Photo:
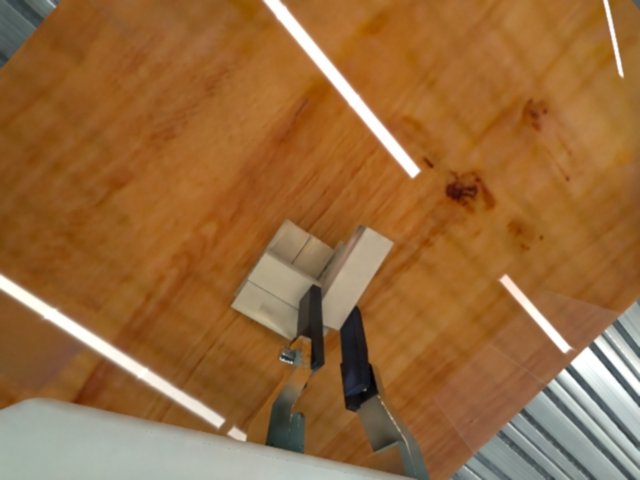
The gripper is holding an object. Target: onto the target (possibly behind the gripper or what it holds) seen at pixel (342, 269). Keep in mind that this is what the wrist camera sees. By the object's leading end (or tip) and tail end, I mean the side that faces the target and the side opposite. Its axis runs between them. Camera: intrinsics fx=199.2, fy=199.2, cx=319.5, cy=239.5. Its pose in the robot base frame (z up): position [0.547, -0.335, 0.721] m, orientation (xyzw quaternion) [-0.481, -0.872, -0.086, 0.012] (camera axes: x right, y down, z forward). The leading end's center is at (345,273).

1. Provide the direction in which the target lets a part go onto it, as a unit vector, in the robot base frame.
[0.00, 0.00, -1.00]

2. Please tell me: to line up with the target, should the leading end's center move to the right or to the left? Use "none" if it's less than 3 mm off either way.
none

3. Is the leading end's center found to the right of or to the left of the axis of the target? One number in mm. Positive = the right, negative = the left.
-1

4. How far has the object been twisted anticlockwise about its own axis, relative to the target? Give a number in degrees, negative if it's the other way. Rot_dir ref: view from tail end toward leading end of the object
3

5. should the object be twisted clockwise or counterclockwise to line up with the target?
clockwise

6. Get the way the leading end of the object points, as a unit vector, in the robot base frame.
[-0.05, -0.12, -0.99]

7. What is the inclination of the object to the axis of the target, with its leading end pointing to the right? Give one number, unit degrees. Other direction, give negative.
-4

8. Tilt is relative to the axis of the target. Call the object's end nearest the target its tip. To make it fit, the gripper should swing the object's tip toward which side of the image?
Right

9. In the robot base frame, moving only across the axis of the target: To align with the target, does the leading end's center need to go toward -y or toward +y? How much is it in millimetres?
+y, 2 mm

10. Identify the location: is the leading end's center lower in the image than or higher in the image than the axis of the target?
Higher

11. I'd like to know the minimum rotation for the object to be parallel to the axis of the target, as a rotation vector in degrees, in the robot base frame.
[7, -3, 0]

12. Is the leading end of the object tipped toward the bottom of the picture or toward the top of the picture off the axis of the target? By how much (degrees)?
Up, 6 degrees

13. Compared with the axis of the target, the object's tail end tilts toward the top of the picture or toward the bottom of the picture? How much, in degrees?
Down, 6 degrees

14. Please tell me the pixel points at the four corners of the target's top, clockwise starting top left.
(343,241), (366,257), (341,295), (317,281)

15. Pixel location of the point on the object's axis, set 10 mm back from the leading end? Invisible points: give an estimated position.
(350,278)

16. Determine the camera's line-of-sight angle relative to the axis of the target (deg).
20 degrees

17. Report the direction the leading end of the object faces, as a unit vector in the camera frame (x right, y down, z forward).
[-0.18, -0.24, 0.95]

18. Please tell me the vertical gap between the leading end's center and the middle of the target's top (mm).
17 mm

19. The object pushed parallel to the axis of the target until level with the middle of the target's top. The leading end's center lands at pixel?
(341,267)

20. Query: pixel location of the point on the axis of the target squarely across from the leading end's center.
(347,275)
